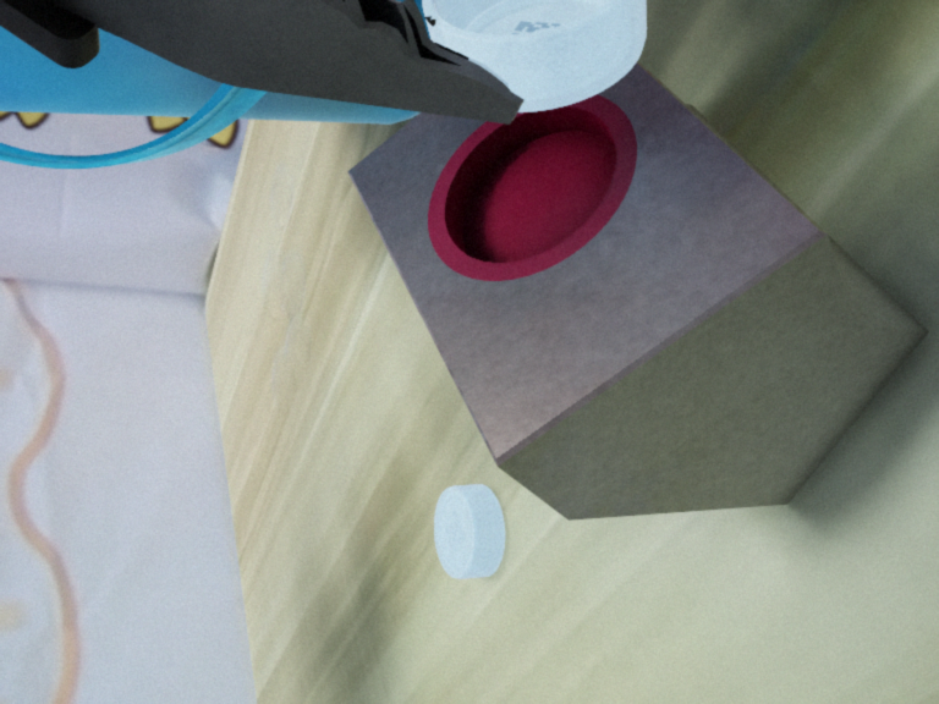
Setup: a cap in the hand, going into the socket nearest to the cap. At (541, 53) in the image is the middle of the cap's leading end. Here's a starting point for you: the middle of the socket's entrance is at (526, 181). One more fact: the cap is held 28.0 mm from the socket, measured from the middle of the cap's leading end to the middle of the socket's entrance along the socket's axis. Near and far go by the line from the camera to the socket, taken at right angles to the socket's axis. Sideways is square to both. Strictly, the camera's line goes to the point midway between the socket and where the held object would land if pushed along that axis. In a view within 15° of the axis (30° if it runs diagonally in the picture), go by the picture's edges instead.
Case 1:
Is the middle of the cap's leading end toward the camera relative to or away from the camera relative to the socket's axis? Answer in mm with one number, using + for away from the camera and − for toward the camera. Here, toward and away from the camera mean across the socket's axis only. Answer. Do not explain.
-8
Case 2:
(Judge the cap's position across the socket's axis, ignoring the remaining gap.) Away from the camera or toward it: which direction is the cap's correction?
Away from the camera.
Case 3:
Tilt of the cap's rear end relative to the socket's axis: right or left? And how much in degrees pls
right, 19°
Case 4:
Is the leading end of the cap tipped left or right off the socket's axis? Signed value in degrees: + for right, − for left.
-19
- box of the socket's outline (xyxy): [444, 106, 616, 262]
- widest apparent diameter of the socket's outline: 192 px
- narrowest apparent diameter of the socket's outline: 129 px
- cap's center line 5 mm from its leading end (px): (537, 23)
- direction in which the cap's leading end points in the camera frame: [0.20, 0.62, 0.76]
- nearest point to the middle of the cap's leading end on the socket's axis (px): (452, 80)
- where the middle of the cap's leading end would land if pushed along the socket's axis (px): (606, 163)
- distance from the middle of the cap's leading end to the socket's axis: 16 mm
